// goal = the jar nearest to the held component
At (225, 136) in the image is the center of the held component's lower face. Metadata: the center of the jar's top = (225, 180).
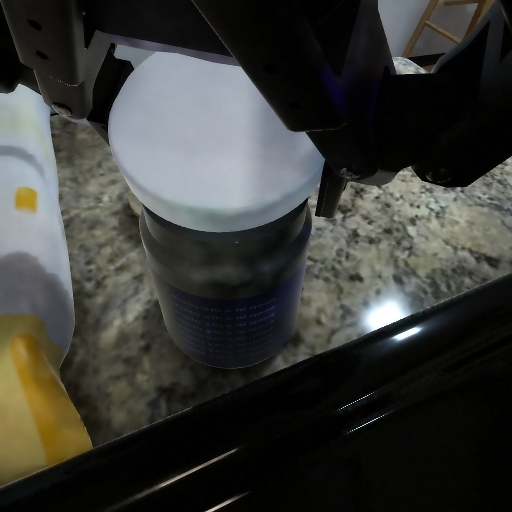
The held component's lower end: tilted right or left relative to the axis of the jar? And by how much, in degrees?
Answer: Right, 5°
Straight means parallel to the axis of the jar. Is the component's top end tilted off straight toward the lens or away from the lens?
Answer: Toward the lens, 17 degrees.
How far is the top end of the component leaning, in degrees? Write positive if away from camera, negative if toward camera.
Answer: -17°
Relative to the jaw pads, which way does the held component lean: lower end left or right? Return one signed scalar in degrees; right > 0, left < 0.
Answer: 0
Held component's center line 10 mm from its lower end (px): (222, 113)
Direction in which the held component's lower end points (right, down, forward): [0.03, 0.39, 0.92]
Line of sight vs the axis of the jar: 52°
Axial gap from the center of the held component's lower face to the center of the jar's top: 17.2 mm
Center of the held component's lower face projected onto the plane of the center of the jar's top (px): (226, 181)
